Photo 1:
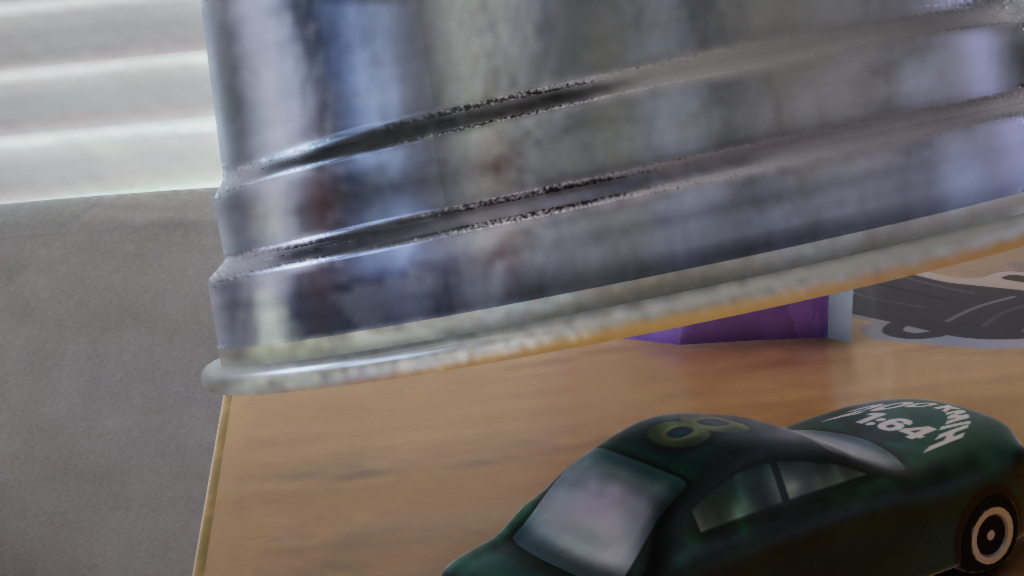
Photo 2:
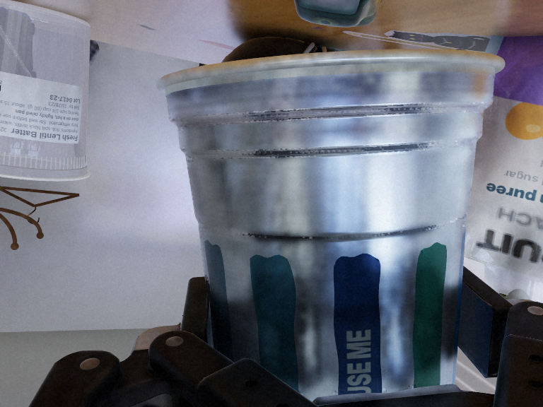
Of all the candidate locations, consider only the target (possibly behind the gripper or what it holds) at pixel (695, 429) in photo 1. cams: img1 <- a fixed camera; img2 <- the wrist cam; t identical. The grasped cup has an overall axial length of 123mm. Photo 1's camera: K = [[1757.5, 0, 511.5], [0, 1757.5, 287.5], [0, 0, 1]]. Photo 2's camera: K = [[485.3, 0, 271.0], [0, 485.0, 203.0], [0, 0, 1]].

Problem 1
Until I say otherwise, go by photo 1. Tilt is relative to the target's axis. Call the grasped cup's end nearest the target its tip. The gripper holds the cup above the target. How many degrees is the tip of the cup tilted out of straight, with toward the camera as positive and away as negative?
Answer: +11°

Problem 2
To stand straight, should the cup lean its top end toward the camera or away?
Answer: toward

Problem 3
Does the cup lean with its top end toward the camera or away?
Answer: away

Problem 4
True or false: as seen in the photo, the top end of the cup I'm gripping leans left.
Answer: True

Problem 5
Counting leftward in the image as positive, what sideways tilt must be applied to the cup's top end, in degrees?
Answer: -7°

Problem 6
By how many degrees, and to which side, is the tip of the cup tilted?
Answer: 7° to the right

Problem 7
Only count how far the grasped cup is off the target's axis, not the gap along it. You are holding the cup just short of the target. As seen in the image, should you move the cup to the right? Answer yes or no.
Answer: Yes

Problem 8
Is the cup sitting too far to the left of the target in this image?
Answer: Yes

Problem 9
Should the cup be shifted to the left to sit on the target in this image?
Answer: No

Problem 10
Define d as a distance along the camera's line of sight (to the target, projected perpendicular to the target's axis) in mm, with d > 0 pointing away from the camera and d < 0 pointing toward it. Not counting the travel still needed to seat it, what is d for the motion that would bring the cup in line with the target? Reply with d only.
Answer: -0.7

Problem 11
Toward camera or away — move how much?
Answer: 0.7 mm toward the camera.

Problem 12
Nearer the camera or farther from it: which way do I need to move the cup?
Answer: Nearer the camera.
